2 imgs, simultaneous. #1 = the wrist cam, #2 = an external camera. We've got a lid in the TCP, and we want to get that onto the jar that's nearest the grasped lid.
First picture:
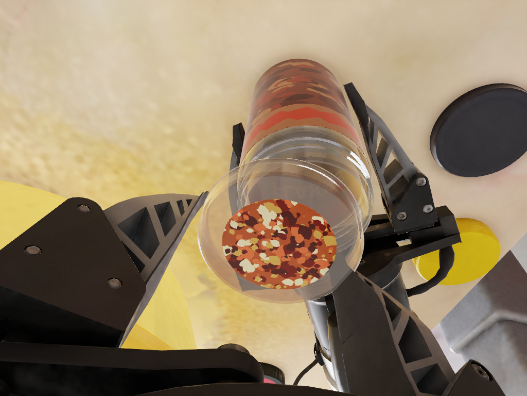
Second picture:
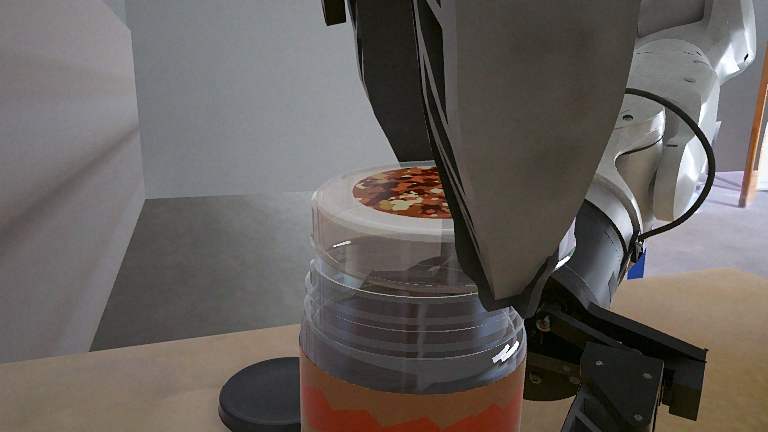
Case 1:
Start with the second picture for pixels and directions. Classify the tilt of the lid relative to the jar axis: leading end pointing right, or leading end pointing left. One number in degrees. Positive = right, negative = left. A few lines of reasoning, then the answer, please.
Leading end at (439, 233)
10 mm back along its center line: (440, 196)
If it were straight, that would be at (441, 195)
The difference has a component of 1.2 px left
At about 3.98 px/mm, that's 1.2 / 3.98 = 0.3 mm
Its tail end leans asin(0.3 / 10) = 2° that way, so its leading end points right
Final answer: 2
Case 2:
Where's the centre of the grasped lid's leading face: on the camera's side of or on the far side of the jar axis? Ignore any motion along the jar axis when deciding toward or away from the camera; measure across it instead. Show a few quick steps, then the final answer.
The second picture: leading end at (439, 233), jar at (414, 259)
The first picture: leading end at (280, 229), jar at (305, 215)
Let g be the gap along the axis, d the offset away from the second picture's camera, and s the offset to the right in the second picture
s ≈ 6.5 mm
In the second picture it looks 6.9 mm out along the axis: 0.95 g + 0.31 d - 0.01 s = 6.9
In the first picture it looks -10.7 mm across the axis (right is positive): 0.67 d - 0.74 s = -10.7
Solving: g = 10.2 mm, d = -8.8 mm
Final answer: Camera's side
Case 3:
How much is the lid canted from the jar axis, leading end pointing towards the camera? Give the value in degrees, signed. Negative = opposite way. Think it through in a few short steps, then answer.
Leading end at (439, 233)
10 mm back along its center line: (440, 196)
If it were straight, that would be at (441, 195)
The difference has a component of 0.8 px towards the camera
At about 0.75 px/mm, that's 0.8 / 0.75 = 1.1 mm
Its tail end leans asin(1.1 / 10) = 6° that way, so its leading end points away from the camera
Final answer: -6
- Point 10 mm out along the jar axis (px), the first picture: (306, 230)
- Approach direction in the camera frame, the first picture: [0.04, -0.60, 0.80]
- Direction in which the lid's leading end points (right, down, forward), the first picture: [0.11, -0.52, 0.85]
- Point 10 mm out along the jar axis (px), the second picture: (415, 225)
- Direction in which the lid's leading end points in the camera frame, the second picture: [0.02, 0.94, 0.33]
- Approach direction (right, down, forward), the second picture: [-0.02, 0.97, 0.23]
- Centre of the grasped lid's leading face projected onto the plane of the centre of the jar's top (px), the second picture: (437, 271)
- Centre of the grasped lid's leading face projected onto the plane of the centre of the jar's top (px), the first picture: (280, 213)
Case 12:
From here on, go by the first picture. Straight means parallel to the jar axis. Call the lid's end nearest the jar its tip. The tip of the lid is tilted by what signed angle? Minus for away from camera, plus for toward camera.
-6°
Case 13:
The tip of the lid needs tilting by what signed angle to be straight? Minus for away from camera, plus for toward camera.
+6°
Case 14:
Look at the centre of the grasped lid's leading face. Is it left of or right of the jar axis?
Left
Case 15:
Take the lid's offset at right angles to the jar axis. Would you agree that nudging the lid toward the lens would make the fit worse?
Yes
